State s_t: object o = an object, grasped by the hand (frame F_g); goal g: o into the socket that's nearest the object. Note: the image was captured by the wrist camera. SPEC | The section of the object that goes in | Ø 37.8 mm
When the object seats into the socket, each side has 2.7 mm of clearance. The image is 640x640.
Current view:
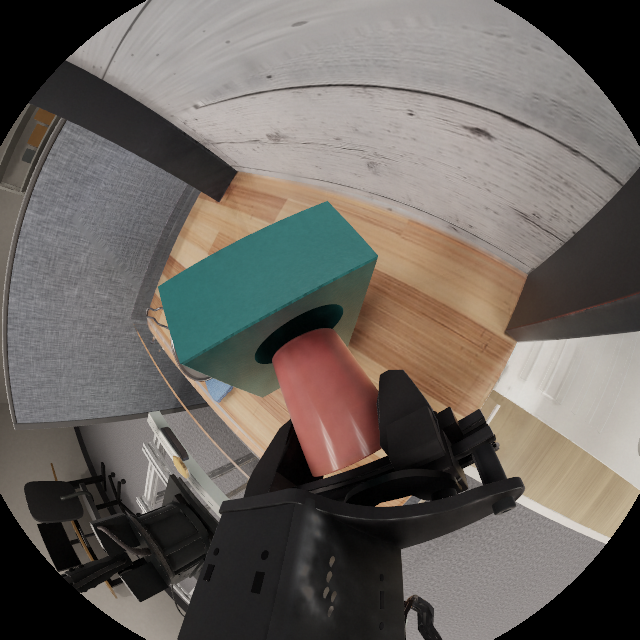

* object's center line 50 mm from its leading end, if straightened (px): (363, 441)
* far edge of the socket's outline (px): (307, 348)
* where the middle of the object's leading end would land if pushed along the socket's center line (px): (302, 344)
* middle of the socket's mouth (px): (300, 336)

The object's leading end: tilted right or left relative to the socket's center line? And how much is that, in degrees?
right, 5°
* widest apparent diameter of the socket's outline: 102 px
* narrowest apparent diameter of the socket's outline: 33 px
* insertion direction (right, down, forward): [-0.52, -0.79, 0.33]

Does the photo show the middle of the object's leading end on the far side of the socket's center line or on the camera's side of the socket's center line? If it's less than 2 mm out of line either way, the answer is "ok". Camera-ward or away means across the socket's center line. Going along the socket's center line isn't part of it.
far side

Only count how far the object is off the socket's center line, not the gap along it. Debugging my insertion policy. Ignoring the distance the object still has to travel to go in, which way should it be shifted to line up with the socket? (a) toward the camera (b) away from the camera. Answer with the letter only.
a
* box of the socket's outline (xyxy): [254, 304, 343, 363]
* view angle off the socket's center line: 72°
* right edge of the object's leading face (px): (336, 331)
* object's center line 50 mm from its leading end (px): (355, 447)
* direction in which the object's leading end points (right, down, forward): [-0.44, -0.80, 0.41]
